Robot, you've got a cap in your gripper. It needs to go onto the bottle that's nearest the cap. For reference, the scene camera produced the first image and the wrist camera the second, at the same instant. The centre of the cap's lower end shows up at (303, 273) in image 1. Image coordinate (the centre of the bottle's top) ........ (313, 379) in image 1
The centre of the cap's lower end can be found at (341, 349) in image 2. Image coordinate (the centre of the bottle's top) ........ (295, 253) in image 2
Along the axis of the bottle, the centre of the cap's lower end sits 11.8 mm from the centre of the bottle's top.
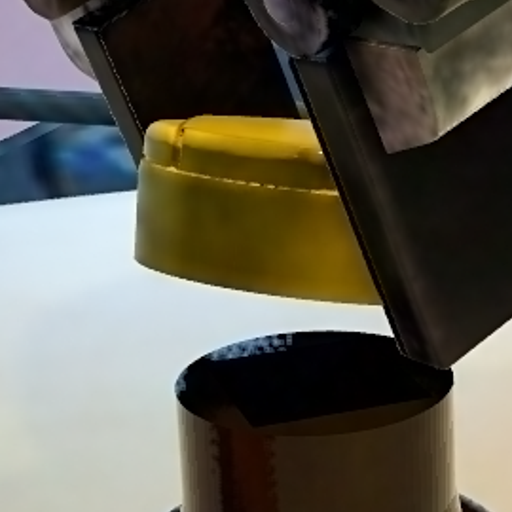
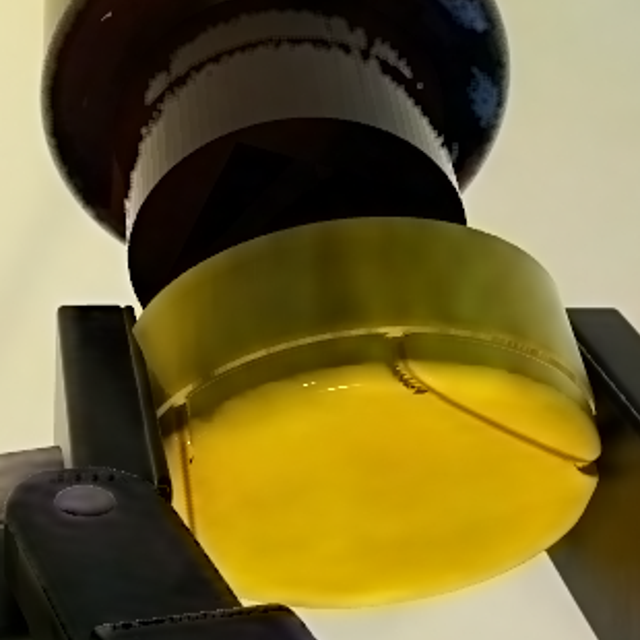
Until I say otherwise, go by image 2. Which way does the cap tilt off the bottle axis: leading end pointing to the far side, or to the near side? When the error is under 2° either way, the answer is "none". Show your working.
If it were straight, the cap would be seen about 44° from end-on
It's seen about 57° from end-on
Its tail end leans 57 - 44 = 13° to the far side, so its leading end points to the near side
So: near side

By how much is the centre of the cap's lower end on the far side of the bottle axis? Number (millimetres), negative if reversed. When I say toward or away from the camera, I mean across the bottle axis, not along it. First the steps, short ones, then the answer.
Image 2: leading end at (341, 349), bottle at (295, 253)
Image 1: leading end at (303, 273), bottle at (313, 379)
Let g be the gap along the axis, d the offset away from image 2's camera, and s the offset to the right in image 2
s ≈ 2.7 mm
In image 2 it looks 9.2 mm out along the axis: 0.65 g + 0.76 d - 0.01 s = 9.2
In image 1 it looks 12.2 mm out along the axis: 0.93 g + 0.28 d + 0.24 s = 12.2
Solving: g = 11.8 mm, d = 2.0 mm
So: 2.0

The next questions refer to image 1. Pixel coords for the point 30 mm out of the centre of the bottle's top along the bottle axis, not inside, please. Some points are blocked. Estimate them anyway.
(302, 126)

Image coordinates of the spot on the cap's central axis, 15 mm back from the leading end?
(318, 144)

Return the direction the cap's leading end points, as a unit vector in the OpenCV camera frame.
[-0.11, 0.99, 0.08]

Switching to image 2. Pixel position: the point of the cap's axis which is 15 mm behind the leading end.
(365, 494)

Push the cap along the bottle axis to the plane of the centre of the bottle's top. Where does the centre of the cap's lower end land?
(326, 266)

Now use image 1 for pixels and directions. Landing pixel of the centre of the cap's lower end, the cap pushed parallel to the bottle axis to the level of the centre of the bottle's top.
(308, 368)

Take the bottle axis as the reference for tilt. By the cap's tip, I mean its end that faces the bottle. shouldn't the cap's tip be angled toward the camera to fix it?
no

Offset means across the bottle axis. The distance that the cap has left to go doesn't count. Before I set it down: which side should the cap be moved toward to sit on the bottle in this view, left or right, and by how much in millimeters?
Right, 0.6 millimeters

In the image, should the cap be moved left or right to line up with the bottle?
Right
